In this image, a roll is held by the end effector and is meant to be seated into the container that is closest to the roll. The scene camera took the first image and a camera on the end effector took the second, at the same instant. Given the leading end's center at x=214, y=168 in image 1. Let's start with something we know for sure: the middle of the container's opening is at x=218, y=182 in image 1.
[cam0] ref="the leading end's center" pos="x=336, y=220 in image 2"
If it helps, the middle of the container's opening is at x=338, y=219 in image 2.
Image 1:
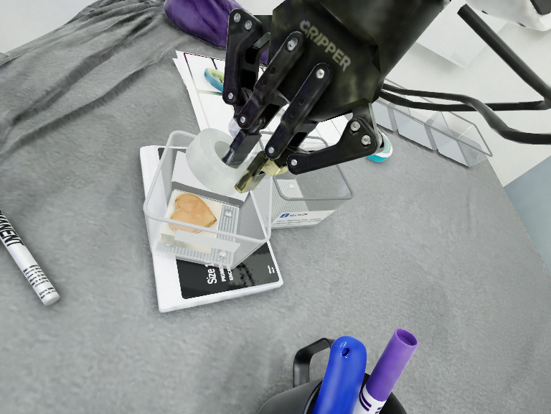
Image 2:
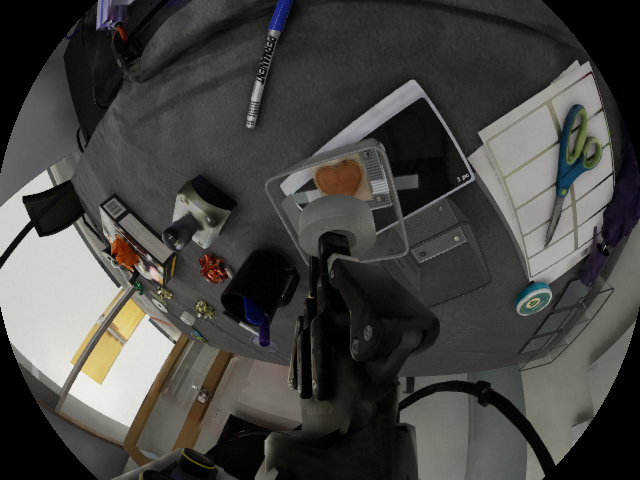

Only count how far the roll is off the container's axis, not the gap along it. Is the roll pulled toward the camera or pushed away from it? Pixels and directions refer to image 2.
pulled
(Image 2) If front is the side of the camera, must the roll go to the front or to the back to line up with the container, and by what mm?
To the back, 6.9 mm.
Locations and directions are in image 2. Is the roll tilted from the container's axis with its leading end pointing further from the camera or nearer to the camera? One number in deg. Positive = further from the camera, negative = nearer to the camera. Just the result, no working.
-14
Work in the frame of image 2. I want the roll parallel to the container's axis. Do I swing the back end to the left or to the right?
left
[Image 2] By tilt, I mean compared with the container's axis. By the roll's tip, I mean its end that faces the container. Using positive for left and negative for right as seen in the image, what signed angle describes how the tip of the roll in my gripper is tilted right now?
17°
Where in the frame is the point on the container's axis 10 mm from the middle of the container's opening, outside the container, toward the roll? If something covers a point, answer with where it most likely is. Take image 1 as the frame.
x=221, y=174
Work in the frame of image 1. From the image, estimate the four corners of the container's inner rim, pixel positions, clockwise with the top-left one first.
x=174, y=129, x=271, y=160, x=268, y=241, x=143, y=212
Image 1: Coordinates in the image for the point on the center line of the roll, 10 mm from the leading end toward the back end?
x=221, y=161
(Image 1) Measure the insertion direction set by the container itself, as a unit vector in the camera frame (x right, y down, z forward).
[-0.38, 0.57, 0.73]
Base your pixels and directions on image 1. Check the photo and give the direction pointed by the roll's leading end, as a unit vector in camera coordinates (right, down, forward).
[-0.69, 0.52, 0.50]
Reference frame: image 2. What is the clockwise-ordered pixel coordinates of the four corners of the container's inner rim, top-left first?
x=263, y=183, x=380, y=146, x=408, y=255, x=310, y=268
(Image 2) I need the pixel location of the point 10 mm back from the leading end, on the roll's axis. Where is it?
x=337, y=231
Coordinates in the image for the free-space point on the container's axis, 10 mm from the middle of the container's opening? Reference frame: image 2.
x=336, y=226
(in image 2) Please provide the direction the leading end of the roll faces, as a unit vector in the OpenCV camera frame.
[-0.01, -0.83, 0.56]
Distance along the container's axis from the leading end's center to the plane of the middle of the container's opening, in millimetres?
11.8 mm
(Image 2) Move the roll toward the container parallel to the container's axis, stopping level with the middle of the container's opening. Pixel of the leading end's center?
x=339, y=212
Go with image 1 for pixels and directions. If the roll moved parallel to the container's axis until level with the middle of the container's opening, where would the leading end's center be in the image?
x=211, y=177
